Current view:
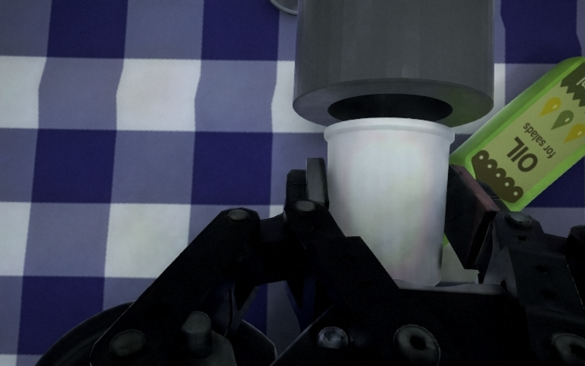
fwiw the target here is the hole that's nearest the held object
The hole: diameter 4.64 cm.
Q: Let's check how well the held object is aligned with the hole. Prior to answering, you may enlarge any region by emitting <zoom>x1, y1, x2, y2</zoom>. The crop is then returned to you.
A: <zoom>230, 20, 520, 310</zoom>
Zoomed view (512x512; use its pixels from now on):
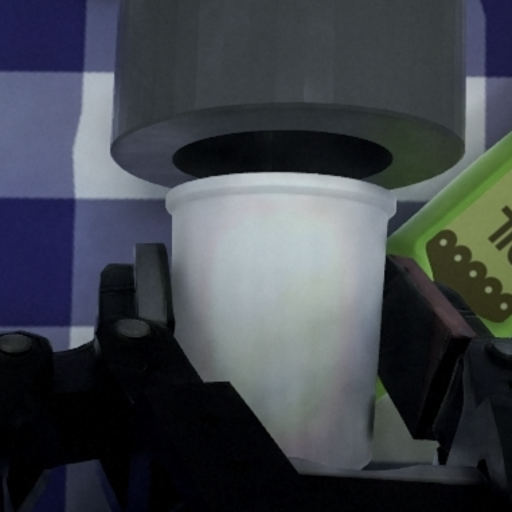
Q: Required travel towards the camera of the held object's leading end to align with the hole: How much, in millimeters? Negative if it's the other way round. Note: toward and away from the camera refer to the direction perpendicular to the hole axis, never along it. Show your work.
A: Leading end at (277, 200), hole at (279, 162)
Gap along the axis ≈ 10.1 mm
Pushed straight in, it lands at (279, 152)
Its miss has a component of 10.2 px nearer to the camera
Scale that way ≈ 1.29 px/mm
Offset = 10.2 / 1.29 = 7.9 mm
Final answer: -7.9
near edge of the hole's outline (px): (280, 129)
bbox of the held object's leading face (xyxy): [166, 171, 395, 222]
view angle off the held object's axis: 77°
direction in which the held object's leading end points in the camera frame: [0.06, -0.99, 0.11]
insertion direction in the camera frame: [0.05, -0.99, 0.10]
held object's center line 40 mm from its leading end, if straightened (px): (271, 396)
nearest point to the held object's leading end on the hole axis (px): (277, 208)
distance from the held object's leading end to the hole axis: 7.9 mm
